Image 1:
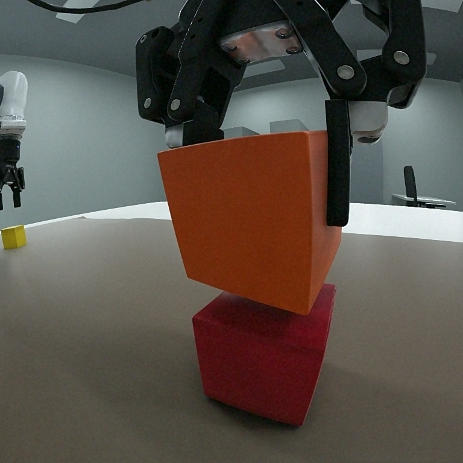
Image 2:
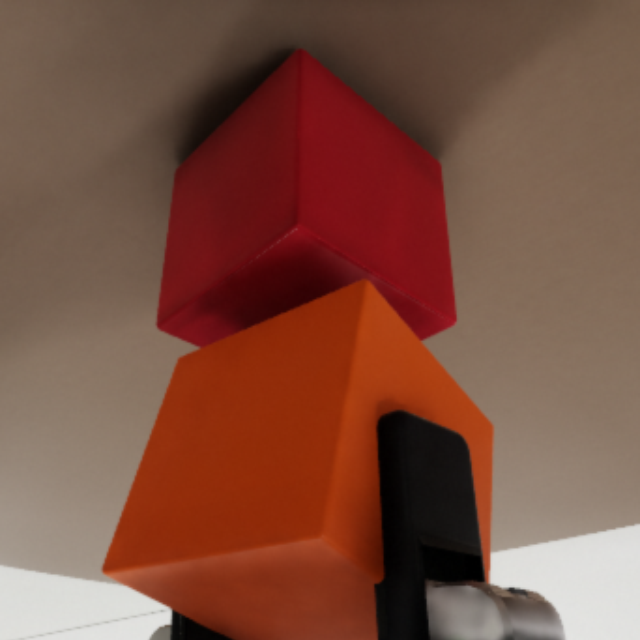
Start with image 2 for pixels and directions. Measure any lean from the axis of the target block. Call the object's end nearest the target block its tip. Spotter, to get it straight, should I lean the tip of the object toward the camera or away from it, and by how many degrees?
Toward the camera, 9°

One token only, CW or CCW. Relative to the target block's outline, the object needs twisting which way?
CCW

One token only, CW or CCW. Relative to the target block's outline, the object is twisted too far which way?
CW

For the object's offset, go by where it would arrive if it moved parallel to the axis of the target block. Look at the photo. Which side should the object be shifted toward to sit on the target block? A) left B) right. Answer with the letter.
A

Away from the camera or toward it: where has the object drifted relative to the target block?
Away from it

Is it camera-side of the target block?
No.

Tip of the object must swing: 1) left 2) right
1

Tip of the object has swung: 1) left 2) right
2

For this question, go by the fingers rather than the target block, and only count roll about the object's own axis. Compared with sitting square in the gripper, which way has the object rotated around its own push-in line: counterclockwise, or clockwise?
It has rotated clockwise, by 6 degrees.

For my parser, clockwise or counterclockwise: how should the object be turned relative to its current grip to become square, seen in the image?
counterclockwise

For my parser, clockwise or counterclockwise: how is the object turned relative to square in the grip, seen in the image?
clockwise
